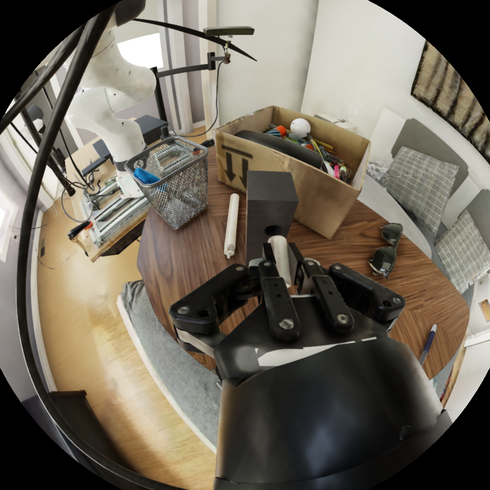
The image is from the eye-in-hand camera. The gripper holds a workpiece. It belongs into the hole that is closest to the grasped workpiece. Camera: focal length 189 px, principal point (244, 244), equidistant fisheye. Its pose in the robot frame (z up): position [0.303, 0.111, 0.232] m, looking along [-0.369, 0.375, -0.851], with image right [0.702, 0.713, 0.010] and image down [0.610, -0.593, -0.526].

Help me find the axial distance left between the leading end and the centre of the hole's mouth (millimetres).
13.8 mm
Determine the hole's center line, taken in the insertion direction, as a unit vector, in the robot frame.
[-0.71, 0.70, 0.00]
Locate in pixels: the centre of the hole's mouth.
(273, 230)
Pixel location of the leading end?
(276, 239)
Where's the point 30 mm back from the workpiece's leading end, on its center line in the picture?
(279, 269)
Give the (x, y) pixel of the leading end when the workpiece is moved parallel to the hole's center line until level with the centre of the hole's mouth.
(275, 228)
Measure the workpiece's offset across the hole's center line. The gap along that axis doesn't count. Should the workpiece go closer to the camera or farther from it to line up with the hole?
Farther
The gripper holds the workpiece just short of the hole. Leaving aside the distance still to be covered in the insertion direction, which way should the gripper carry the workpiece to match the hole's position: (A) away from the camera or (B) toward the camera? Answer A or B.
A
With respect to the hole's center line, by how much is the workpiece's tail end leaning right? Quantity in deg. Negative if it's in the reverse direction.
-0.4
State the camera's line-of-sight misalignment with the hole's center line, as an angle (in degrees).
54.4°
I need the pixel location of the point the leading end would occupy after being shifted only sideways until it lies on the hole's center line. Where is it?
(274, 242)
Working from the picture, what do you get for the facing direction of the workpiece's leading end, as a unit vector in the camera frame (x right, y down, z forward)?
[0.00, -0.86, 0.51]
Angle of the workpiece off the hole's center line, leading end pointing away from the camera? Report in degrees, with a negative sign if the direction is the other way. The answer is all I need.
-1.1
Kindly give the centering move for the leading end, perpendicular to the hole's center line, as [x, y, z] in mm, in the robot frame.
[-1.1, -1.1, -4.5]
